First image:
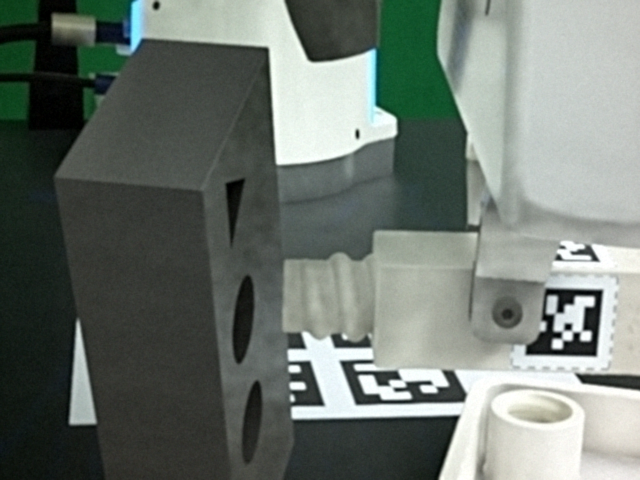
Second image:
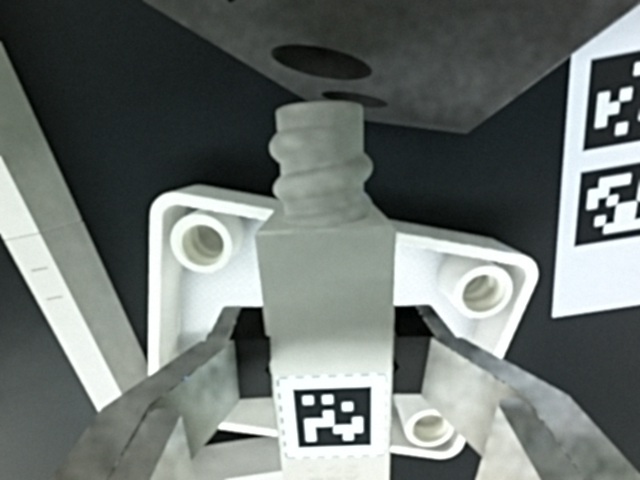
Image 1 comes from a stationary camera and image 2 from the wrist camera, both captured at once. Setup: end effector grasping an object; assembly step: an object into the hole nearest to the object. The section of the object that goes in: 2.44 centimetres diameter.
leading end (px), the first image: (283, 295)
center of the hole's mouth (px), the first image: (243, 319)
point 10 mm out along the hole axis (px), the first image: (278, 323)
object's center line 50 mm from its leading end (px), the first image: (463, 300)
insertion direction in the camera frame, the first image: [-0.98, -0.09, 0.18]
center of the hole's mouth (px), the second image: (321, 64)
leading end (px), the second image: (319, 108)
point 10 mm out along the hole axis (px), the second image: (315, 108)
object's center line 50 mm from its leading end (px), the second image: (328, 301)
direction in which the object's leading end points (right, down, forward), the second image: [-0.05, -0.96, -0.29]
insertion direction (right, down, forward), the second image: [0.16, -0.94, -0.29]
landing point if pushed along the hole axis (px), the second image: (327, 55)
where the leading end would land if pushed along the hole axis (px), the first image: (245, 291)
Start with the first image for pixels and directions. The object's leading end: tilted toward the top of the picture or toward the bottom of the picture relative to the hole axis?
down
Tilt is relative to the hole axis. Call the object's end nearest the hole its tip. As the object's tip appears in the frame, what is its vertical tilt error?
Tip tilted down
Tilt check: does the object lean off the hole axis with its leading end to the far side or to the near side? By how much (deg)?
near side, 11°
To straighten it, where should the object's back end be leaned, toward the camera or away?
It should be leaned toward the camera.
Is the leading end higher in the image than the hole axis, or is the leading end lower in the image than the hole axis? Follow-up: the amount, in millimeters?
higher, 7.7 mm
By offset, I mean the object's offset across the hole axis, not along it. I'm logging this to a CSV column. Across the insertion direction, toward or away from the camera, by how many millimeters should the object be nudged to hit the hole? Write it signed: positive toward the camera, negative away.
-1.7
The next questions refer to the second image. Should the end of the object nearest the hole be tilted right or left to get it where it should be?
right
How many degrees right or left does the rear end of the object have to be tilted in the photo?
12° left.
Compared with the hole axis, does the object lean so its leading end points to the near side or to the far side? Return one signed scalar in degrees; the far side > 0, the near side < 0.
+1
